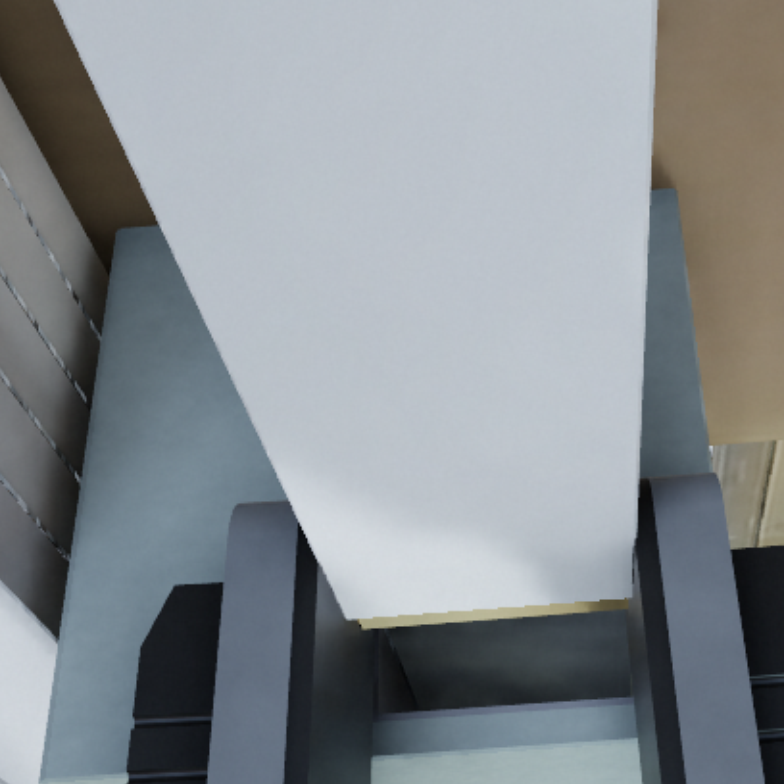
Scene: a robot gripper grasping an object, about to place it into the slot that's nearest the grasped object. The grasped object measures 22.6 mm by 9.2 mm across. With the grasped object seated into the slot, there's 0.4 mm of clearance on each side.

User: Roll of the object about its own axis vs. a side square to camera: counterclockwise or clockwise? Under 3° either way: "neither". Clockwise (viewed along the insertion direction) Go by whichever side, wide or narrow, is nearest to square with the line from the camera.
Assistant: Clockwise

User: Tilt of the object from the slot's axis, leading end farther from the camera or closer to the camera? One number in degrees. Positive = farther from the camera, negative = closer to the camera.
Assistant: 2

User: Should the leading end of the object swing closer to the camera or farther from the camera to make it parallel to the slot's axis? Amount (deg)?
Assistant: Closer, 2°

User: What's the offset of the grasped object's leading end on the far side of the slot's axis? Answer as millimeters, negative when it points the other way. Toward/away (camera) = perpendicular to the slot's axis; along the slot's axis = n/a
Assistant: 1.7

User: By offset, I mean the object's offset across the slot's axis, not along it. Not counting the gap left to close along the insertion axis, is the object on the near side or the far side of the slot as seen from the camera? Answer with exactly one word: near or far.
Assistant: far

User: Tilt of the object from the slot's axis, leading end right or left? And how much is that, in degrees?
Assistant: 0°
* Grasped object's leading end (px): (494,594)
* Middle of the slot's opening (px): (508,654)
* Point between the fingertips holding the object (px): (490,621)
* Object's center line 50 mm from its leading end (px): (399,116)
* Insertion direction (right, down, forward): [0.04, 0.43, 0.90]
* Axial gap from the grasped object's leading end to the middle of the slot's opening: 8.3 mm
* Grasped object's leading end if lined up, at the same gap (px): (499,612)
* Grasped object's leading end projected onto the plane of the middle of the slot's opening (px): (503,638)
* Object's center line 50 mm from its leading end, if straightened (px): (389,93)
